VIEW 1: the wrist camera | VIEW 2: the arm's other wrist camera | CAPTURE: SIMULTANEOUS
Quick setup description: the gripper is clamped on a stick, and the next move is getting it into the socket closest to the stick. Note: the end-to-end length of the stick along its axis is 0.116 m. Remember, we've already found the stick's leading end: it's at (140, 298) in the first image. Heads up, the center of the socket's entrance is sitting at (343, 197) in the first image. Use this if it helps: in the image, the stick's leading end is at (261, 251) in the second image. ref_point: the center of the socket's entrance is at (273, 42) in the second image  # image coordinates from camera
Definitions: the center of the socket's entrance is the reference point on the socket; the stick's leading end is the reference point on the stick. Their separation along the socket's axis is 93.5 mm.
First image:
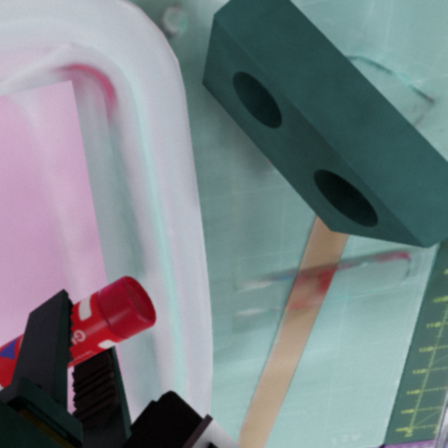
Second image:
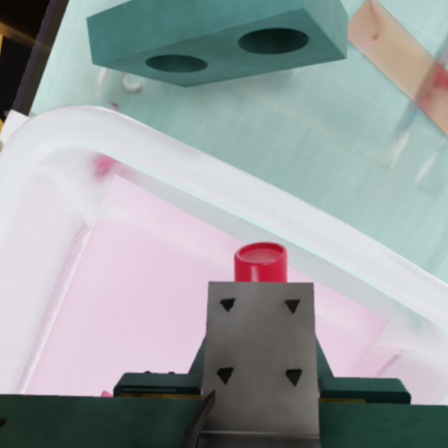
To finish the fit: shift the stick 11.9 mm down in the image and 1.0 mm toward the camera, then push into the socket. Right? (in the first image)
No. Swing the stick's rear end 3° down in the image and 4° toward the camera, pivoting on its leading end. Then make that move, and guide it straight in.

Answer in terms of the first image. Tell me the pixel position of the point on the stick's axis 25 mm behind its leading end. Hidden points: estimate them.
(101, 322)

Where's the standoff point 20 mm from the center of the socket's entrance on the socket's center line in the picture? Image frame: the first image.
(297, 227)

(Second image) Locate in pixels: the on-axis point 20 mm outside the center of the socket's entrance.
(274, 93)

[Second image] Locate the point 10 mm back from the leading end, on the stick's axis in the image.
(261, 269)

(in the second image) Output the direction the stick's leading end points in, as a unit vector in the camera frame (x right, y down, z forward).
[-0.05, -0.96, -0.28]

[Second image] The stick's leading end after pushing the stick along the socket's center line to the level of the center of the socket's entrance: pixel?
(253, 50)

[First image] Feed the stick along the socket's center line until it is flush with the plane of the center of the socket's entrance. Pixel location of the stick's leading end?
(319, 176)
